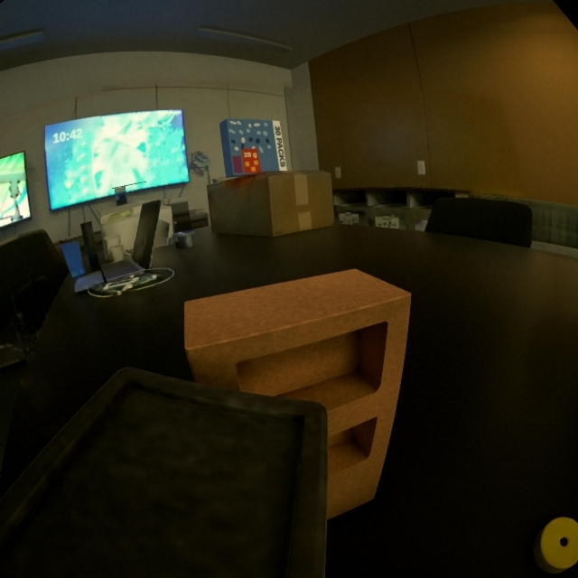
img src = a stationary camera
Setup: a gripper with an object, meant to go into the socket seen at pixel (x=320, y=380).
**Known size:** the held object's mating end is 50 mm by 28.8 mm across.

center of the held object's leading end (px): (216, 428)
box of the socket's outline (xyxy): [232, 320, 387, 435]
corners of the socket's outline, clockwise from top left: (232, 362), (387, 320), (381, 389), (249, 435)
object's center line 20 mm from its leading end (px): (188, 492)
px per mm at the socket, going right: 3.1
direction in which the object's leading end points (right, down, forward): [0.10, -0.29, 0.95]
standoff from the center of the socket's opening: 12.8 mm
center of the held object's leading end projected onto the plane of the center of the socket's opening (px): (210, 397)
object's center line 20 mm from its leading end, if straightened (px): (233, 494)
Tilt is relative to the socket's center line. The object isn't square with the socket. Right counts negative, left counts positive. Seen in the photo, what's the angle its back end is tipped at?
24°
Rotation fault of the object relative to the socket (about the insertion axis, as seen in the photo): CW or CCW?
CW
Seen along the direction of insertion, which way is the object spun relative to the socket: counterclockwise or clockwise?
It's spun clockwise.
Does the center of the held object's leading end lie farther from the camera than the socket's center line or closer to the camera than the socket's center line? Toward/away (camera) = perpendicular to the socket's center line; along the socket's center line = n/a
closer
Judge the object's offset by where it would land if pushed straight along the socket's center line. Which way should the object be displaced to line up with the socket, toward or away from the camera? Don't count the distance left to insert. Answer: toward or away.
away
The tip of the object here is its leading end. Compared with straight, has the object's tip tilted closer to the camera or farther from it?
Farther from the camera.
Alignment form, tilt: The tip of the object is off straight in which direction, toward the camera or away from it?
The tip is off straight by 10° away from the camera.
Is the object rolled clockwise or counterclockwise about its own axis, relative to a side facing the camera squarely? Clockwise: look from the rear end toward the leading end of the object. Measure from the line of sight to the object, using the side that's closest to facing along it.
counterclockwise
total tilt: 26 deg
